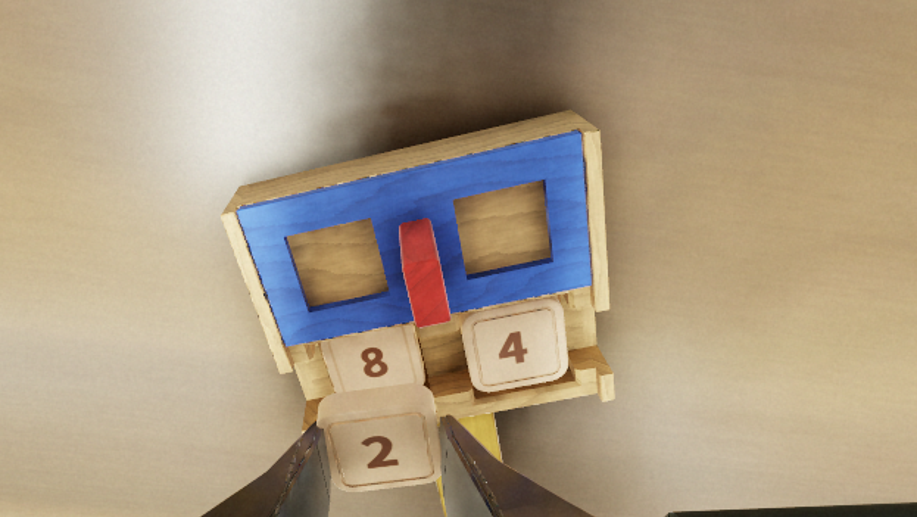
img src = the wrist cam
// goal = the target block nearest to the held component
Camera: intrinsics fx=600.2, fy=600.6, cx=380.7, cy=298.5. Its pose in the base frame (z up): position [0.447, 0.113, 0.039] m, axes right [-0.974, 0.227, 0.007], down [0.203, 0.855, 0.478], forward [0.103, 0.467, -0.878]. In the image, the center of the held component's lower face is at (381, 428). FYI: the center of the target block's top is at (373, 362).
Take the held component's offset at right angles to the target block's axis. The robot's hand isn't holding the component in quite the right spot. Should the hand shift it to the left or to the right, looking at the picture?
It should shift it to the left.
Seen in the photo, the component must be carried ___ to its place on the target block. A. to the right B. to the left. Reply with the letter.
B
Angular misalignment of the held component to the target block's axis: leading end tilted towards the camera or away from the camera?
Towards
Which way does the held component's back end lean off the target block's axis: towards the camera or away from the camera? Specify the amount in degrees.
Away, 5°
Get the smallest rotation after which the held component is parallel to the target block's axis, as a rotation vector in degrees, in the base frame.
[5, -1, 0]
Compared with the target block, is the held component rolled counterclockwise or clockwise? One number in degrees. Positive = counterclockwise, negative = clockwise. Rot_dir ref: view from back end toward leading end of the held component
-4
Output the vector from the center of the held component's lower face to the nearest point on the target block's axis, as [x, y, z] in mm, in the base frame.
[2.6, 1.3, 0.0]
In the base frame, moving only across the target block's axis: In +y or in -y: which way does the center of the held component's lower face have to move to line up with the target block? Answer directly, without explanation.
+y
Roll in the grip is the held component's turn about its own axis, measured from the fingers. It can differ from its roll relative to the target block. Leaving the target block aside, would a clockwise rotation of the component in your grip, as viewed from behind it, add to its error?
No
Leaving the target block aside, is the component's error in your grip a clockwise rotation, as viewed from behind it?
No
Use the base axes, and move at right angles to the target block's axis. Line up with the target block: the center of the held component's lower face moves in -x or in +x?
+x
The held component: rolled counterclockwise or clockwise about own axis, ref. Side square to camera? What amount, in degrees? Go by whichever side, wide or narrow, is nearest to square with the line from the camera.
Counterclockwise, 8°
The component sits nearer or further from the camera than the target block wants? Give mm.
Nearer, 2 mm.
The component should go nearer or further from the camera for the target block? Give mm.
Further, 2 mm.
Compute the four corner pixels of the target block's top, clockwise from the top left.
(313, 331), (409, 312), (428, 390), (339, 407)
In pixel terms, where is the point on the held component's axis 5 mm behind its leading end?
(381, 443)
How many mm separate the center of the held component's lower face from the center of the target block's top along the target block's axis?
32 mm
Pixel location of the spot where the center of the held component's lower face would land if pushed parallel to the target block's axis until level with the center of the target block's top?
(380, 356)
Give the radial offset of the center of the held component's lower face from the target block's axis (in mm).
3 mm
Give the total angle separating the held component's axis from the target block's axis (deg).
5°
